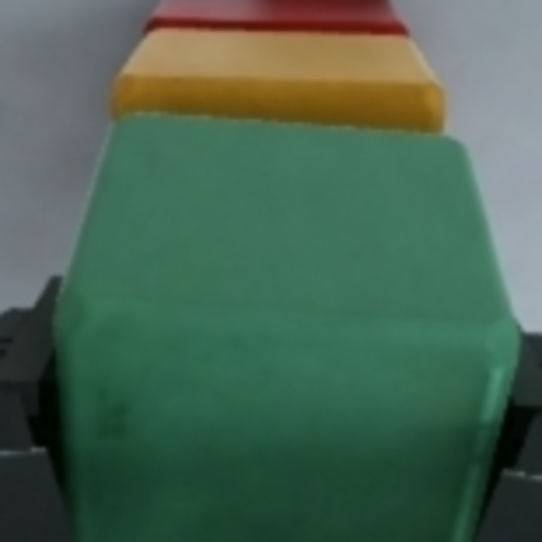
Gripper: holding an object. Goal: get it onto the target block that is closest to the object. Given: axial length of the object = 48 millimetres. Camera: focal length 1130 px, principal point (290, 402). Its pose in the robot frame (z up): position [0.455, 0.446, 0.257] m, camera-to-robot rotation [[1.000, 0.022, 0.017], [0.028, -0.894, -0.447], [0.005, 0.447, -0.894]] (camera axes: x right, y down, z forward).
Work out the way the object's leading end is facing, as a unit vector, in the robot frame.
[0.00, 0.21, -0.98]

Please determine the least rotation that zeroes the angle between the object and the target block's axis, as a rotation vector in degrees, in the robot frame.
[-12, 0, 0]

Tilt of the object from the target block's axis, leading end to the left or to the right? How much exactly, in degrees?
0 degrees

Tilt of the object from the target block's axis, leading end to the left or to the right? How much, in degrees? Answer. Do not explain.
0 degrees

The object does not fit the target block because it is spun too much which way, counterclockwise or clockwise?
clockwise

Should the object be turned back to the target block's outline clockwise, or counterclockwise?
counterclockwise

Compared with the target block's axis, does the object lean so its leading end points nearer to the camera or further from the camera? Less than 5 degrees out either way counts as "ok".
nearer

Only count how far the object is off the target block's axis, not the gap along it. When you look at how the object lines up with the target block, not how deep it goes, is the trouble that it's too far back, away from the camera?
Yes

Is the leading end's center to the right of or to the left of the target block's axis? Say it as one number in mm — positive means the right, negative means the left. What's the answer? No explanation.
0.6

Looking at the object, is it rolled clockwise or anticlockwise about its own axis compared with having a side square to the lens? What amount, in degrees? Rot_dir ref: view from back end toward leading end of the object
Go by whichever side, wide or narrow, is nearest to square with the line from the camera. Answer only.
3 degrees clockwise

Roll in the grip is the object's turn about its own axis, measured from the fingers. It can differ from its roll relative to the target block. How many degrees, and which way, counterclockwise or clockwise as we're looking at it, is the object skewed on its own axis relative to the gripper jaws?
2 degrees clockwise

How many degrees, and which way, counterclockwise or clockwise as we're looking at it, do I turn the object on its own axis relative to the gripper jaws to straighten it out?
2 degrees counterclockwise

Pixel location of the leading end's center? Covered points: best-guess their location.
(279, 271)

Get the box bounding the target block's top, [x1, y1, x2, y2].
[110, 80, 447, 391]

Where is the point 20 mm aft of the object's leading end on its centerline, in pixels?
(277, 352)

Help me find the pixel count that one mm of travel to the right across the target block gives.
6.7

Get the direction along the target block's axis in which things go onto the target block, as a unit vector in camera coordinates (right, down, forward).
[-0.01, -0.45, 0.89]

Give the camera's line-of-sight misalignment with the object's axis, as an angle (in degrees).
32

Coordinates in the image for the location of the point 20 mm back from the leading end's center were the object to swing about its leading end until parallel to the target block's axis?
(278, 324)

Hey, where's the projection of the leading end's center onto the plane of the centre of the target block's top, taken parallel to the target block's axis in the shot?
(279, 258)
